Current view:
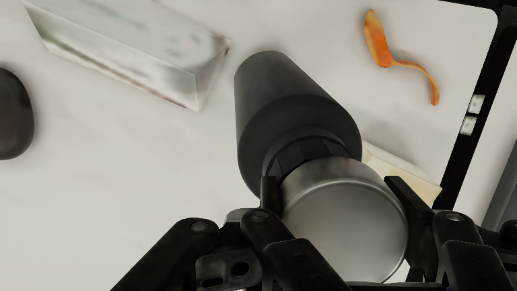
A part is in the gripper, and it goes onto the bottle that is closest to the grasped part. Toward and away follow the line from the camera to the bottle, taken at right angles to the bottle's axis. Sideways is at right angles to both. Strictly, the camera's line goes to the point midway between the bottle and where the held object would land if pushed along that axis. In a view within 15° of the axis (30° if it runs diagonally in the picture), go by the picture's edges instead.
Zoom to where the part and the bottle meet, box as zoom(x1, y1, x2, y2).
zoom(230, 91, 430, 291)
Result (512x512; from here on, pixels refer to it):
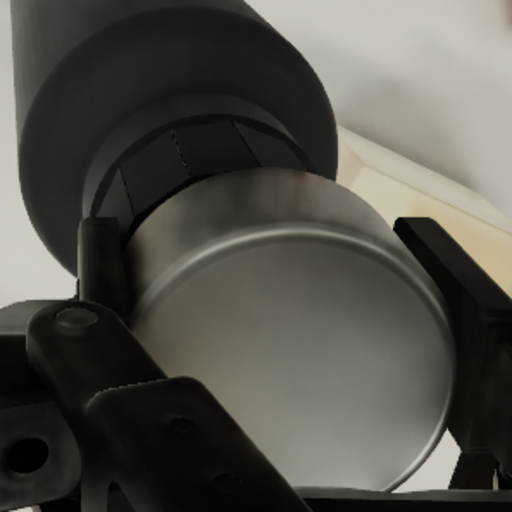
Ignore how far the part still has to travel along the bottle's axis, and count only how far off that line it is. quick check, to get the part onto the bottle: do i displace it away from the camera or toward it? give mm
toward the camera, 2.6 mm
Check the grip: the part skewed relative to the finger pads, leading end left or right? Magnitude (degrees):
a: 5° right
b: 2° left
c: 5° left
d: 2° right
d
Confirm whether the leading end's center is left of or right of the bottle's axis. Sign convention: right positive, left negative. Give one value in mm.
1.9
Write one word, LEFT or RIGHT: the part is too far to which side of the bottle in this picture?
RIGHT
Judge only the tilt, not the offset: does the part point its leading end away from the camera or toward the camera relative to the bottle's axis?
away
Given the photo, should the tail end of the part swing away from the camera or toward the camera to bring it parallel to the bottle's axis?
away
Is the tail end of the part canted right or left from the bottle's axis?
left
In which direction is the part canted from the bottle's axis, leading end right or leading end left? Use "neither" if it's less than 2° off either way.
right
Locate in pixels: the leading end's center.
(259, 309)
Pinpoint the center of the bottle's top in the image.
(235, 286)
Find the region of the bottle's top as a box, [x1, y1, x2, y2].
[108, 168, 359, 393]
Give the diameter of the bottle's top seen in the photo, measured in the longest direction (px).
257 px
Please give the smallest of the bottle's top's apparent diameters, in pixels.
219 px
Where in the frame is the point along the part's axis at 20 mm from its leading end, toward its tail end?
(281, 372)
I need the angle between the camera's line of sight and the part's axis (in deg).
28°
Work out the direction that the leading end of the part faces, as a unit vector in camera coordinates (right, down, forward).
[0.03, -0.29, 0.96]
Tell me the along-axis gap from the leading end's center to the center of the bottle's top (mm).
5.5 mm
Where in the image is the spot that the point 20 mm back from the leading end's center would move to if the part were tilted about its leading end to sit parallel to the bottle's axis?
(294, 381)
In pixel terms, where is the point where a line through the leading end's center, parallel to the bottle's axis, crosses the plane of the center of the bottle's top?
(251, 293)
